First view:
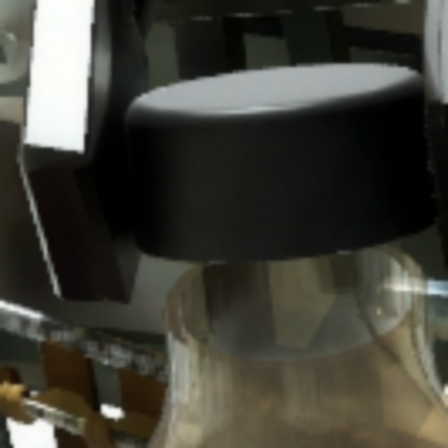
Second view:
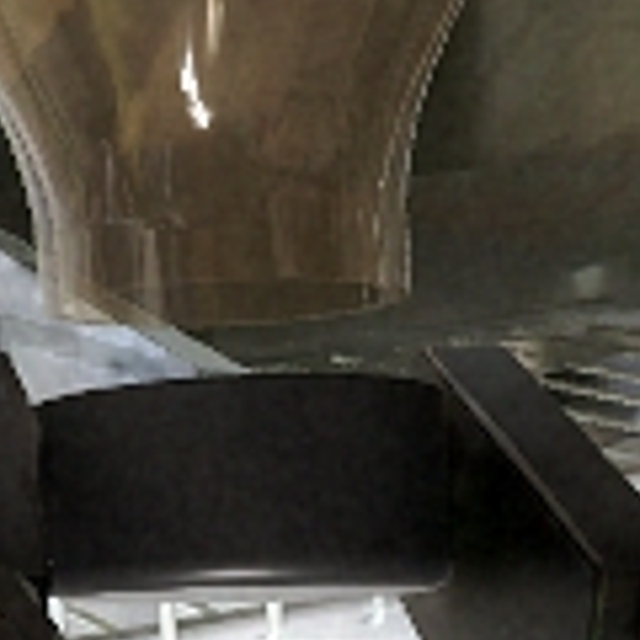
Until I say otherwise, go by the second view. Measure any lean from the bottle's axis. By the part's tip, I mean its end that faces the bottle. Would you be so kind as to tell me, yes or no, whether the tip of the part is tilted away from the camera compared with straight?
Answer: Yes
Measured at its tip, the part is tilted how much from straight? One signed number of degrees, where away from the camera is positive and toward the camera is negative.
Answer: +18°
